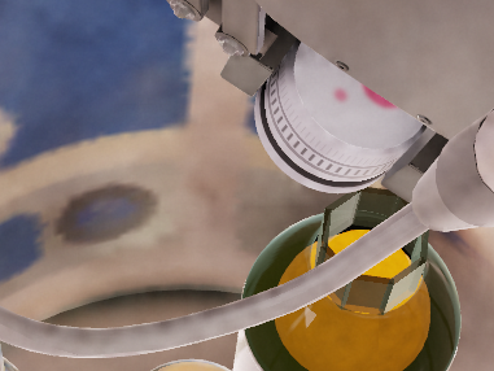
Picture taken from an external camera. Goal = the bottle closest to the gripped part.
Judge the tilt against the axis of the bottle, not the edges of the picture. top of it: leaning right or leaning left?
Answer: right
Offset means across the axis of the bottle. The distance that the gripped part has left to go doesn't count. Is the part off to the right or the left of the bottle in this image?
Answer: The left
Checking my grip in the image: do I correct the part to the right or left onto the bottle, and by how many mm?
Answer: Right, 15 mm
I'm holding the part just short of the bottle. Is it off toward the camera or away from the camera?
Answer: It's off away from the camera.
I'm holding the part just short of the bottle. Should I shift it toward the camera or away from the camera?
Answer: I should shift it toward the camera.
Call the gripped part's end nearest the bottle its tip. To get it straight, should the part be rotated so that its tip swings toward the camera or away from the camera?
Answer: Toward the camera
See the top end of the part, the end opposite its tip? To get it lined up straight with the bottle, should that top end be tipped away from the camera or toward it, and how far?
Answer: Away from the camera, 3 degrees.
